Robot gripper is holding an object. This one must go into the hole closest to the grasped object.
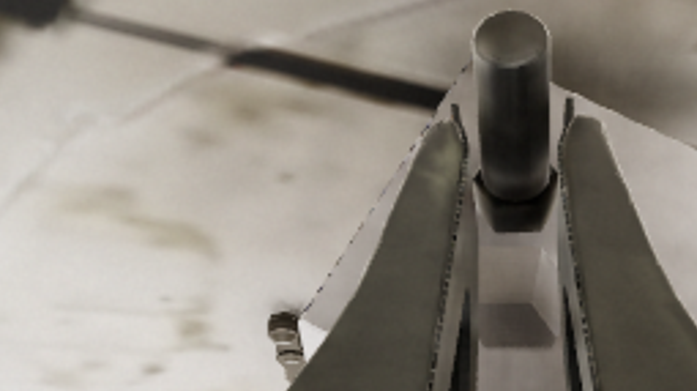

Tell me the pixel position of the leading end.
[517, 204]
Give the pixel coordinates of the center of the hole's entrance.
[514, 296]
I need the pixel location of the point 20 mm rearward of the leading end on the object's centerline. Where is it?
[513, 103]
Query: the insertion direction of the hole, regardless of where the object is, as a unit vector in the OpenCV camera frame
[-0.05, 0.49, 0.87]
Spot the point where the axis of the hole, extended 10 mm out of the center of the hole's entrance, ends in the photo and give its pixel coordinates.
[519, 264]
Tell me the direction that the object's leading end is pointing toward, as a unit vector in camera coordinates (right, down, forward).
[0.04, 0.59, 0.81]
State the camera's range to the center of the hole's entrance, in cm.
17.2 cm
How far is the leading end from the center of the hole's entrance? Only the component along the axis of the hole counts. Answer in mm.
14.9 mm
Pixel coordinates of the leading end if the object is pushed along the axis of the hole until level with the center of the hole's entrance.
[509, 256]
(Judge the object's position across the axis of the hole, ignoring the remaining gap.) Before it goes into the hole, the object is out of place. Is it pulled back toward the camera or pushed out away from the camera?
Pushed out
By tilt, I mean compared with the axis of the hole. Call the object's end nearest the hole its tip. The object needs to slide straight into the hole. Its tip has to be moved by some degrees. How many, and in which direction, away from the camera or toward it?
6 degrees, away from the camera.
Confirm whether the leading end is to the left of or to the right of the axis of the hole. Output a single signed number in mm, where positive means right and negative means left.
-1.4
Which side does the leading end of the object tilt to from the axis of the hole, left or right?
Right
